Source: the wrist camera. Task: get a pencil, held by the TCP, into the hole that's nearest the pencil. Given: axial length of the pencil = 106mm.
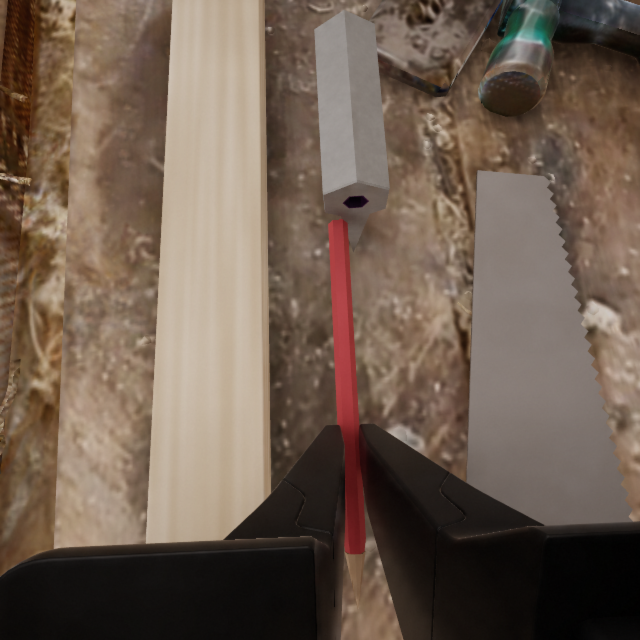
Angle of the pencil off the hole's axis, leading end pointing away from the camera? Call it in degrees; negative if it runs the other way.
1
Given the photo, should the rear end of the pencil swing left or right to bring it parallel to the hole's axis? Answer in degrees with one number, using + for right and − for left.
0
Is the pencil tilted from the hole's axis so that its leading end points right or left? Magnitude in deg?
0°
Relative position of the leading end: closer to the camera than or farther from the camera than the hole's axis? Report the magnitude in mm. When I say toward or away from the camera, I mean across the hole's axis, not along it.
farther, 8 mm
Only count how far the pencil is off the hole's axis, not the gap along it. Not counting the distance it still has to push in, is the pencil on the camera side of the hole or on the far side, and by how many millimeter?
On the far side, 8 mm.
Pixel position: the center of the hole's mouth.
[355, 202]
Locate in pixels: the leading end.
[337, 223]
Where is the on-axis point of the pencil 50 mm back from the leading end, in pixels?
[346, 386]
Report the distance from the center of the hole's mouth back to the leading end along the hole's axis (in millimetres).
3 mm
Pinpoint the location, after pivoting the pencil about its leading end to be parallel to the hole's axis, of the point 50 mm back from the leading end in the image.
[347, 386]
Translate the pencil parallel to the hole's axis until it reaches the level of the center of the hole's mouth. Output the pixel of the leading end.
[337, 216]
